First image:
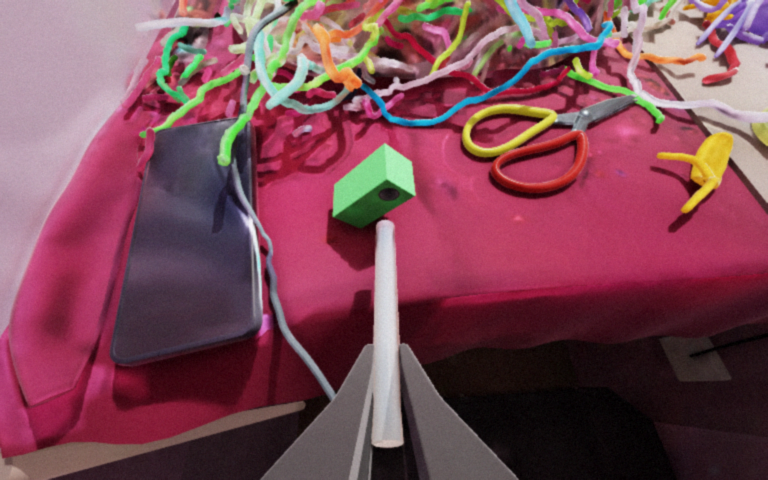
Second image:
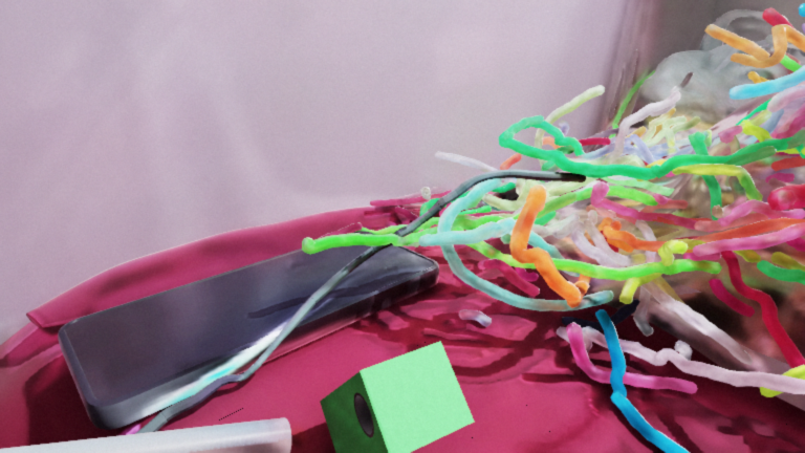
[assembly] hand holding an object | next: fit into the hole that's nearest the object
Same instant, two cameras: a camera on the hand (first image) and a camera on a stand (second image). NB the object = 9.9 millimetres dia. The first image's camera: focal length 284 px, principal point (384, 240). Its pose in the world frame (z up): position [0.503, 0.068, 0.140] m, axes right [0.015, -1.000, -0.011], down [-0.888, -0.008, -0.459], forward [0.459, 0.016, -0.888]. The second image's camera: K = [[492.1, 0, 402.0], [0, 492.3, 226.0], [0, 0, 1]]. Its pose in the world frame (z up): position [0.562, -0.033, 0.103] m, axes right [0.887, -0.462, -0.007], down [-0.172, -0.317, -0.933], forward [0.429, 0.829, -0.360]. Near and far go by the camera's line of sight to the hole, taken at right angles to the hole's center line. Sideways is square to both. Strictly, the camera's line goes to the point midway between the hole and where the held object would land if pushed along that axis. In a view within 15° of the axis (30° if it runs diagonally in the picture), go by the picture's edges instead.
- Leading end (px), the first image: (385, 226)
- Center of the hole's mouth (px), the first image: (389, 194)
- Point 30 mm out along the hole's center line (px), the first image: (391, 240)
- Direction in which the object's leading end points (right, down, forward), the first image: [0.00, -0.72, 0.70]
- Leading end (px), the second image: (284, 438)
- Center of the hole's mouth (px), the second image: (363, 414)
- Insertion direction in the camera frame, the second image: [0.86, -0.19, 0.47]
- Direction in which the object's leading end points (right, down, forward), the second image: [0.84, 0.10, 0.53]
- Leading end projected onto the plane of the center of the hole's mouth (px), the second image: (358, 408)
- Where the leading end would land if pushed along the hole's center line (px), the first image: (383, 194)

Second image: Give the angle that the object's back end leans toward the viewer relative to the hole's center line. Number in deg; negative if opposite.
+10.7

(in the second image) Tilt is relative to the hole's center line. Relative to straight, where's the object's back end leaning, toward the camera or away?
It's leaning toward the camera.

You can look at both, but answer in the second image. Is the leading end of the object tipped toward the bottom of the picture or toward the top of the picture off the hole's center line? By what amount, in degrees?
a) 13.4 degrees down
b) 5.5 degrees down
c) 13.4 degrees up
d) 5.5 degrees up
a

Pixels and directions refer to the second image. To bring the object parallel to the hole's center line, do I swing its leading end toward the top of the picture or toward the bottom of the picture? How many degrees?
Up, 13.4 degrees

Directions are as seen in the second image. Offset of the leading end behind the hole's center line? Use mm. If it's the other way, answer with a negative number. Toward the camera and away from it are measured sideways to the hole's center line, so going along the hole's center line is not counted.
+2

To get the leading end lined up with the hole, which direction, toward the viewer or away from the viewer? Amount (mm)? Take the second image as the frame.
Toward, 2 mm

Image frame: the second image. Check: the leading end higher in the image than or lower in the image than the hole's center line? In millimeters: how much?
Higher, 2 mm

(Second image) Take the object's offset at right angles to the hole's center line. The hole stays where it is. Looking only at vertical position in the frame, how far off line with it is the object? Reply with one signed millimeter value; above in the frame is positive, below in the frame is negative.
+2 mm
